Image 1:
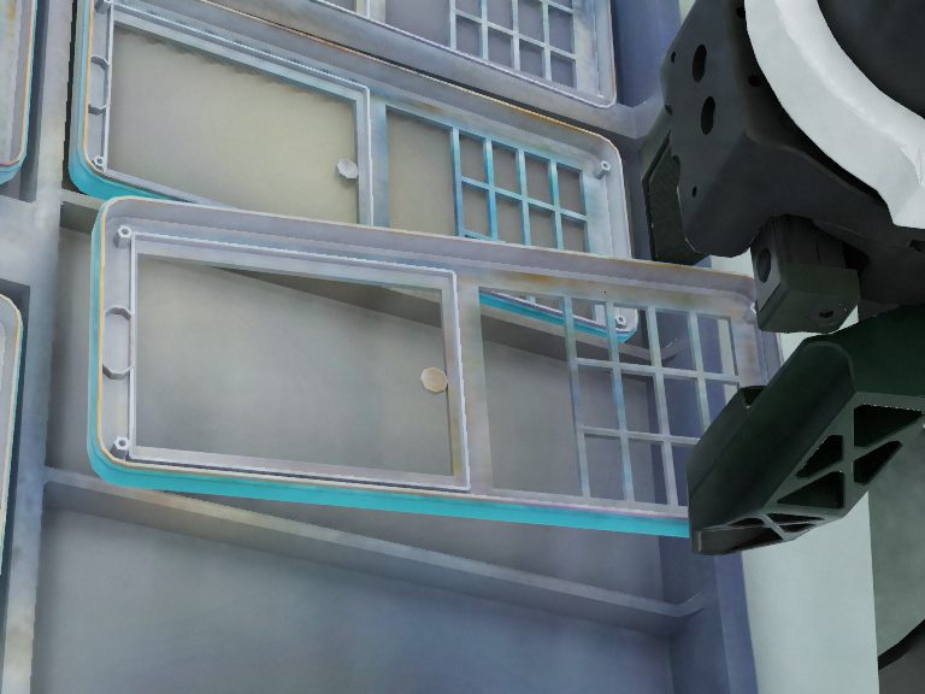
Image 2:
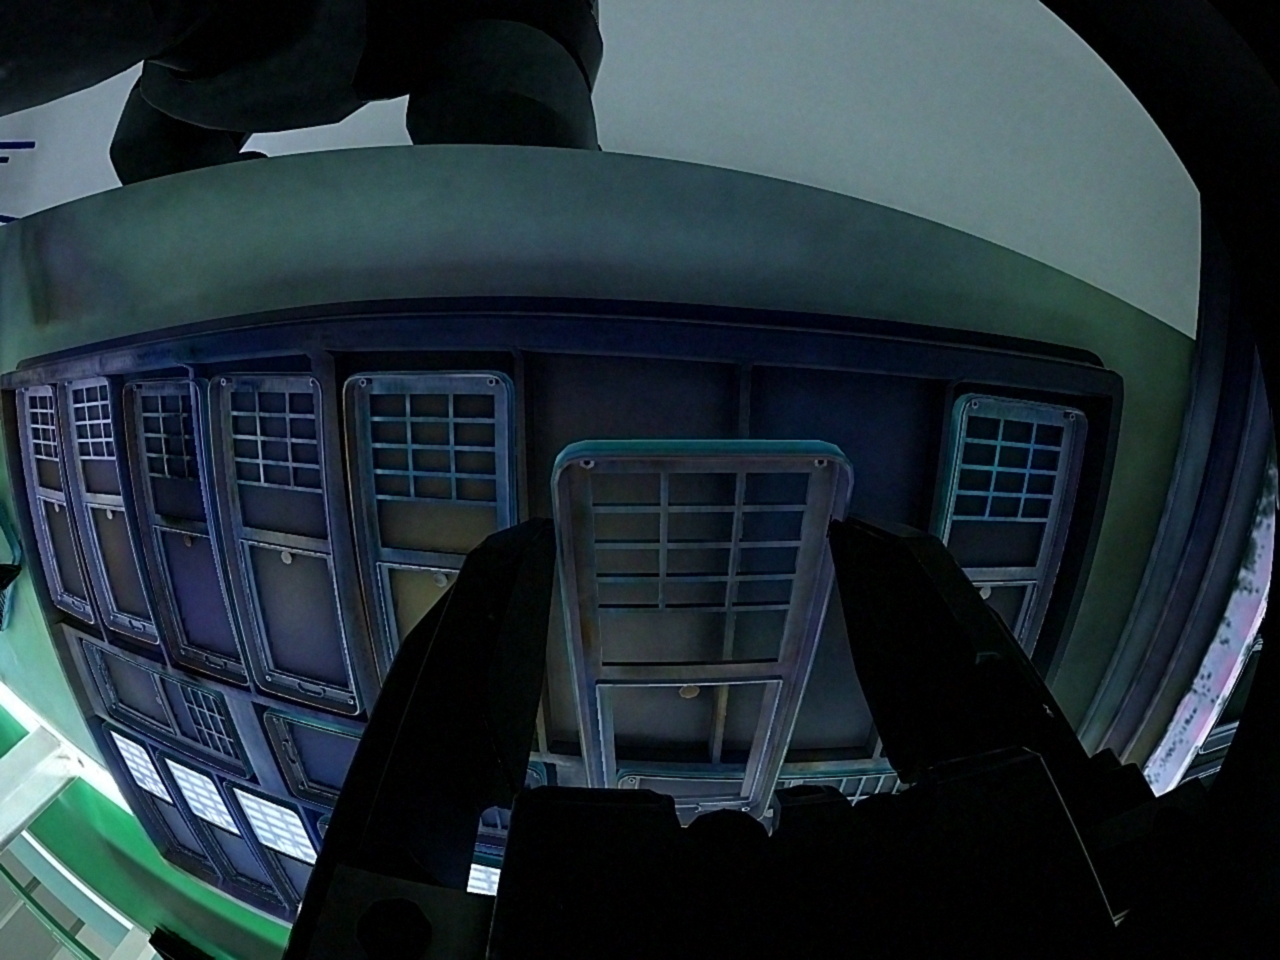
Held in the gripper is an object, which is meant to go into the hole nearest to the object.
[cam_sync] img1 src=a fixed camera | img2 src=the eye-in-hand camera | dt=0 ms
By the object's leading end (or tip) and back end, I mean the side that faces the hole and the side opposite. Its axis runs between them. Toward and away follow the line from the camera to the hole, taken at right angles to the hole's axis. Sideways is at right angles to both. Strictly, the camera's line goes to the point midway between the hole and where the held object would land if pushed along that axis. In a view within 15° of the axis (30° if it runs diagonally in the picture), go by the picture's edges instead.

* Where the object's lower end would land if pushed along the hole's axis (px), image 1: (354, 474)
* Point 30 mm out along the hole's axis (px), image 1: (463, 330)
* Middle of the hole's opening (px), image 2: (629, 591)

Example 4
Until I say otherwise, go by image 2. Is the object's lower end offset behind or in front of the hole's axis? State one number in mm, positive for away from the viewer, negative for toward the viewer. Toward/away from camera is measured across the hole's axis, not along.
8
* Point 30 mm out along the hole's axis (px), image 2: (622, 642)

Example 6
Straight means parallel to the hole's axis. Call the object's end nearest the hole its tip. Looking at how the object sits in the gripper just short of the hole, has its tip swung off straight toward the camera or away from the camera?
Its tip has swung 13° toward the camera.

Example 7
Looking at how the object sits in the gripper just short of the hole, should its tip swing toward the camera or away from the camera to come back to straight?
Its tip should swing 13° away from the camera.
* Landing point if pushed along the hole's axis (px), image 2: (685, 615)
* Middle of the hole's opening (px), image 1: (386, 408)

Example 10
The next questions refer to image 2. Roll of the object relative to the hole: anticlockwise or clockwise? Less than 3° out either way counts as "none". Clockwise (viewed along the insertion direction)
none
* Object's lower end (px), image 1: (445, 384)
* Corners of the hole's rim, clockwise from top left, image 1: (54, 194), (664, 361), (697, 609), (45, 466)
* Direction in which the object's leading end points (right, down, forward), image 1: [-0.30, 0.50, 0.81]
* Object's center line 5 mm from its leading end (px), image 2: (690, 696)
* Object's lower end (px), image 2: (689, 681)
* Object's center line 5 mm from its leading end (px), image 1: (453, 370)

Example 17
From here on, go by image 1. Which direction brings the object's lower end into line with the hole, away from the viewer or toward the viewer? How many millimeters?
Away, 18 mm

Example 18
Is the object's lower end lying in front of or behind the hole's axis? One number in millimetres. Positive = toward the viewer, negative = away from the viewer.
18
